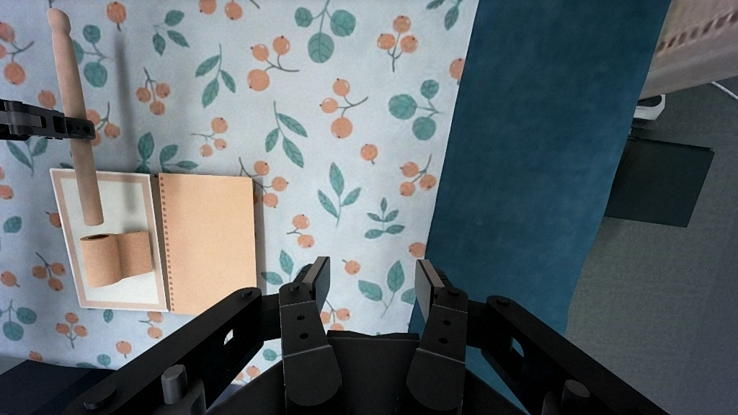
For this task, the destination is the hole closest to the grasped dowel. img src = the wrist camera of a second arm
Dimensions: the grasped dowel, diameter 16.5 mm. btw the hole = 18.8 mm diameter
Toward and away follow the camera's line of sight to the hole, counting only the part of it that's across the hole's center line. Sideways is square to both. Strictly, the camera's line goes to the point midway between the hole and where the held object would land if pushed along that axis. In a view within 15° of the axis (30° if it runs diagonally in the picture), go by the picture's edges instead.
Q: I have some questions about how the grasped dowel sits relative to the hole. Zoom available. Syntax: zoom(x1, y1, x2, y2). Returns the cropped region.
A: zoom(50, 160, 150, 260)
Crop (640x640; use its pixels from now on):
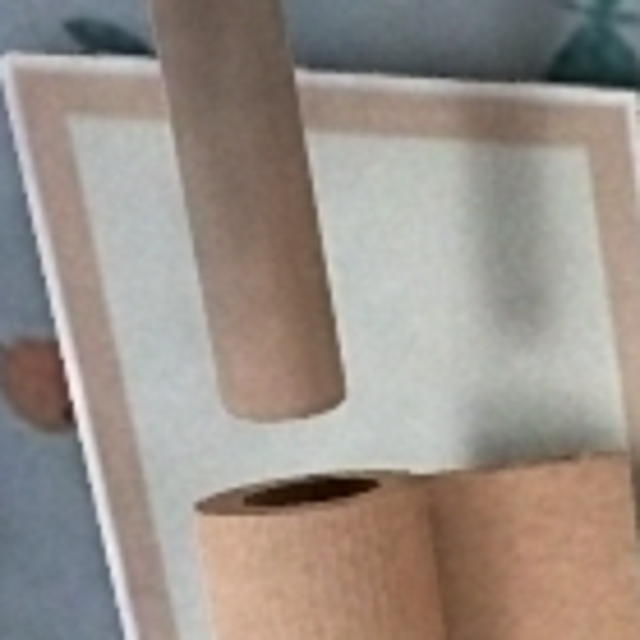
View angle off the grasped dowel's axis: 77°
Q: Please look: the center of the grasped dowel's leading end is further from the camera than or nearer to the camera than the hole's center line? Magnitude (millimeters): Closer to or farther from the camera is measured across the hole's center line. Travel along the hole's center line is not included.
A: Hard to tell from this view: somewhere between 7.0 mm nearer and 9.0 mm further. A closer look or another angle would help.
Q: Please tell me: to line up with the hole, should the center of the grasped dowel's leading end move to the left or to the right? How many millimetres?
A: 1.7 mm right
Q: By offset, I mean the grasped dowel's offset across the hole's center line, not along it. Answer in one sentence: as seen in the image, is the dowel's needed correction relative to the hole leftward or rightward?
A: Its needed correction is rightward.
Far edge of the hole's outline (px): (311, 481)
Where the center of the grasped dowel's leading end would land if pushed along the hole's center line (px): (300, 494)
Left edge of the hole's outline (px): (240, 501)
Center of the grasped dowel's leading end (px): (289, 419)
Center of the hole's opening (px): (312, 491)
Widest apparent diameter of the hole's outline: 141 px
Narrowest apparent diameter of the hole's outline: 22 px
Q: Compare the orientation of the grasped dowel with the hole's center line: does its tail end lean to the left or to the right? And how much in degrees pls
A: 1° left
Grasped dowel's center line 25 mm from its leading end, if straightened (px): (269, 293)
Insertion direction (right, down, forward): [-0.05, 0.98, 0.18]
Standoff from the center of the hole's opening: 15.4 mm
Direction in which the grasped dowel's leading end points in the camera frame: [-0.06, 0.98, 0.20]
